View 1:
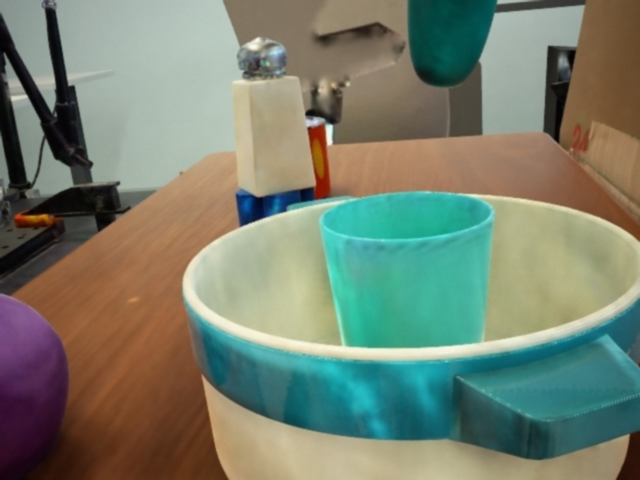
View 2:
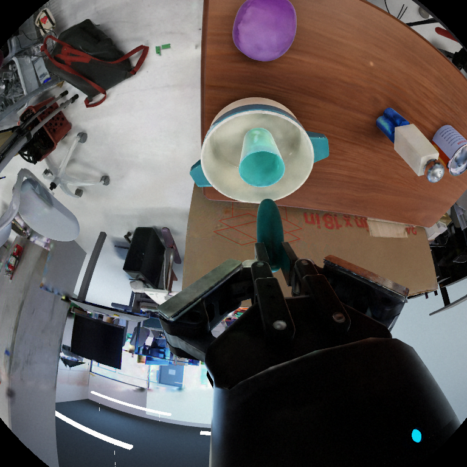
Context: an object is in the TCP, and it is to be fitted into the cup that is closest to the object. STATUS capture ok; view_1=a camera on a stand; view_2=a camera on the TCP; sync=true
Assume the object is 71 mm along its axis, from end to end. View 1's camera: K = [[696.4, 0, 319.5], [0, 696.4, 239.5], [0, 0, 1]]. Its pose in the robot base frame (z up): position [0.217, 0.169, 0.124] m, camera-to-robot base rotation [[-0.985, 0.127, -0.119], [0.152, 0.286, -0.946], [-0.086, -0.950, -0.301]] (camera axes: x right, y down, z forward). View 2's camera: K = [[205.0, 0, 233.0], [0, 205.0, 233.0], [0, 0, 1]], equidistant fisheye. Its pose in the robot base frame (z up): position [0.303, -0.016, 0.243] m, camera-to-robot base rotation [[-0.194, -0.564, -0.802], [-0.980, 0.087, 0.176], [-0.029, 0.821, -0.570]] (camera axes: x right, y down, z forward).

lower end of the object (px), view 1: (440, 87)
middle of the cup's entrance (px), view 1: (405, 213)
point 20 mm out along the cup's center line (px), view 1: (401, 142)
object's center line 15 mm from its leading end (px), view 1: (448, 29)
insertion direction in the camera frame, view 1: [0.09, 0.95, 0.30]
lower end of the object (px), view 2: (267, 200)
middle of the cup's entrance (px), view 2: (262, 170)
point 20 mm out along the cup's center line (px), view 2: (263, 182)
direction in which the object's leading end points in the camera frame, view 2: [0.02, -0.91, 0.42]
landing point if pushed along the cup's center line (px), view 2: (264, 178)
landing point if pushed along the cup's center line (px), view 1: (444, 206)
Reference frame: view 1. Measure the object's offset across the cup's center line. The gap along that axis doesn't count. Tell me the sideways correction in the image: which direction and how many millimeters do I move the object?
Left, 11.0 mm
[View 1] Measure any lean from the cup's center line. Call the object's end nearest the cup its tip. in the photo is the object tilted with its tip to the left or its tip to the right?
left
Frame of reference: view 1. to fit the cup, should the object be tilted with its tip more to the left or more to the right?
right
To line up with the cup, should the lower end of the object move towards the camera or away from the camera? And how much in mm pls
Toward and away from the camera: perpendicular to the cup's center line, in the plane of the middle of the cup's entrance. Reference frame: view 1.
5.2 mm towards
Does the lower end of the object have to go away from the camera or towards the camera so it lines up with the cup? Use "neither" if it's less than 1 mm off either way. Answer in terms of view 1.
towards
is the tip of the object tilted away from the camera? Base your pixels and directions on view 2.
no
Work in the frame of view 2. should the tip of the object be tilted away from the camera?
yes
